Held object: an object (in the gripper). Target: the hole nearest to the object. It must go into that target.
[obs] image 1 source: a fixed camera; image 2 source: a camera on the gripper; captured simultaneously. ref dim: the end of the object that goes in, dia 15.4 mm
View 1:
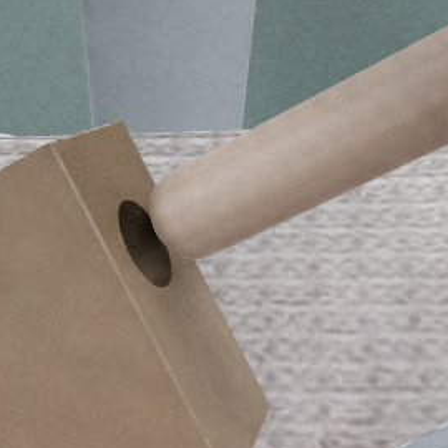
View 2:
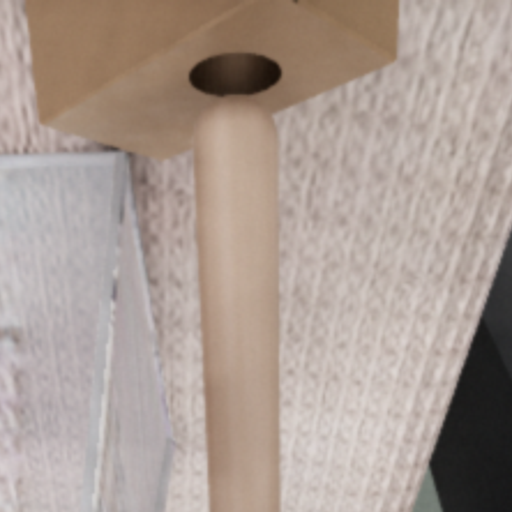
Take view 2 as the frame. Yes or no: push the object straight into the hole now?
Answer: No. Shift the object 2 mm farther from the camera. Then guide it straight in.
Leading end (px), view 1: [163, 227]
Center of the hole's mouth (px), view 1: [145, 243]
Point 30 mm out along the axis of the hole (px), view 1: [304, 166]
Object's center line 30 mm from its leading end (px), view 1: [326, 146]
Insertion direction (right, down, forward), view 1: [-0.82, 0.41, 0.41]
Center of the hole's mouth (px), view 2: [235, 76]
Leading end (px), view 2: [234, 104]
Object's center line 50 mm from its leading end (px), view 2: [242, 407]
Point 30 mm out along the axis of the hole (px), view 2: [240, 269]
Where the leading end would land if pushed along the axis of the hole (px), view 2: [233, 70]
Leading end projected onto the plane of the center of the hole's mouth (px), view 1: [139, 239]
